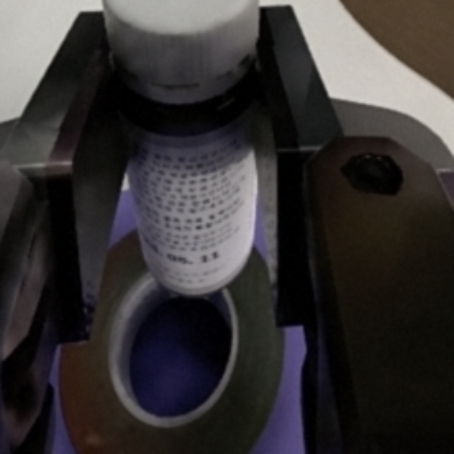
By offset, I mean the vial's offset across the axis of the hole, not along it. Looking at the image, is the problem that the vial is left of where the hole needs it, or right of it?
It's right of it.

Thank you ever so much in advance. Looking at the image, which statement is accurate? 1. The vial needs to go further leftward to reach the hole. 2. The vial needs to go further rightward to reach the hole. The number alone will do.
1

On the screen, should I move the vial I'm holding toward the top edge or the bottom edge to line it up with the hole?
bottom

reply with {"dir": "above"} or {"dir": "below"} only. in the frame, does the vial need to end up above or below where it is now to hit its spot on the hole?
{"dir": "below"}

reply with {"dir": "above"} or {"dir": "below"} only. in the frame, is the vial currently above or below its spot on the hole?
{"dir": "above"}

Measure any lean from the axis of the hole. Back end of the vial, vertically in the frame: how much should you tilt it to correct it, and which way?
5°, down

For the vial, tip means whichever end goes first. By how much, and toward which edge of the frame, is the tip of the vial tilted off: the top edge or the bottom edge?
5° toward the bottom edge

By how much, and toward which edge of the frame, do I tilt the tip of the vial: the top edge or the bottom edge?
5° toward the top edge
